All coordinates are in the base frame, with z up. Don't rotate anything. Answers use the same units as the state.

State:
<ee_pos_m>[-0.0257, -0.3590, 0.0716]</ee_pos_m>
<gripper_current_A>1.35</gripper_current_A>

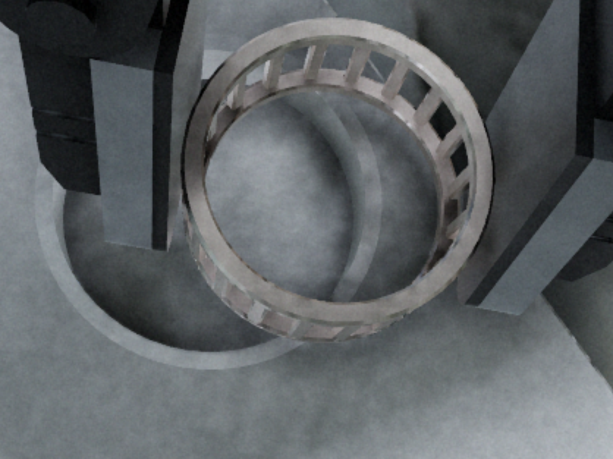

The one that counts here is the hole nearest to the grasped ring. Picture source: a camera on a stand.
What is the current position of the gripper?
[-0.0257, -0.3590, 0.0716]
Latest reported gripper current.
1.35 A
